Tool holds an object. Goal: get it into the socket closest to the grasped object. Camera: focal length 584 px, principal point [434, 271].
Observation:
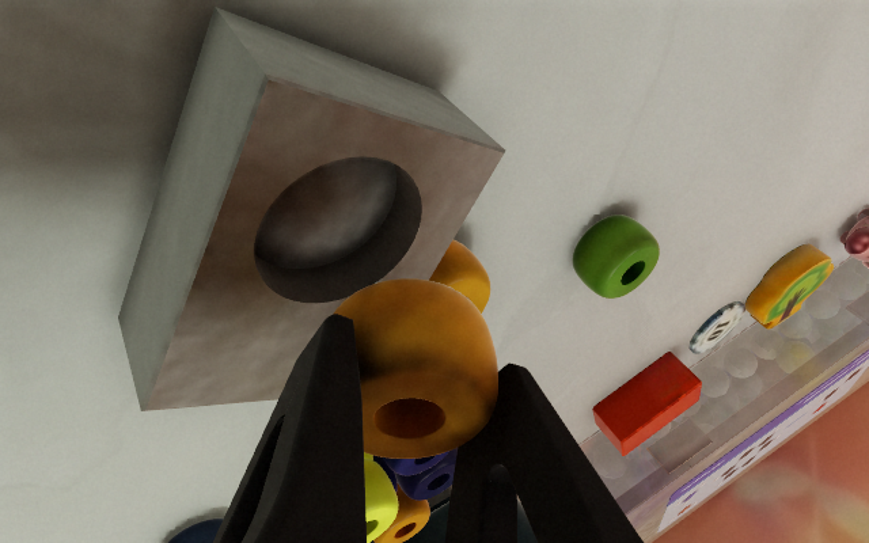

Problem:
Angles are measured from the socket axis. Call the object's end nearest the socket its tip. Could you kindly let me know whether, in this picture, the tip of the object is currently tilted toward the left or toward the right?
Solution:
The tip is tilted toward the right.
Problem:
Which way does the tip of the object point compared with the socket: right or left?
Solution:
Right
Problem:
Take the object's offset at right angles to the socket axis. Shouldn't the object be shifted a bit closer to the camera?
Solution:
Yes
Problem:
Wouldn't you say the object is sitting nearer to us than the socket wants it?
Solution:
No
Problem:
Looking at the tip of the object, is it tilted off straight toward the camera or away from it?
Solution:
Away
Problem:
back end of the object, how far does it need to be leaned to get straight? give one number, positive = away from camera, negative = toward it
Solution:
+12.1°
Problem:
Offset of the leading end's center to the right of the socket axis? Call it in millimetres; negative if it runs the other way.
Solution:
0.1
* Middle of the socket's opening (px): [343, 235]
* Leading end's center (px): [406, 327]
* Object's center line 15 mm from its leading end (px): [408, 400]
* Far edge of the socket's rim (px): [375, 283]
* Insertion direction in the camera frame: [-0.49, -0.63, 0.60]
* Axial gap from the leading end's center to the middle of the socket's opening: 21.8 mm
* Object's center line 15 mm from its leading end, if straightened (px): [450, 392]
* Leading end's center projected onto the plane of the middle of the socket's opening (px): [354, 250]
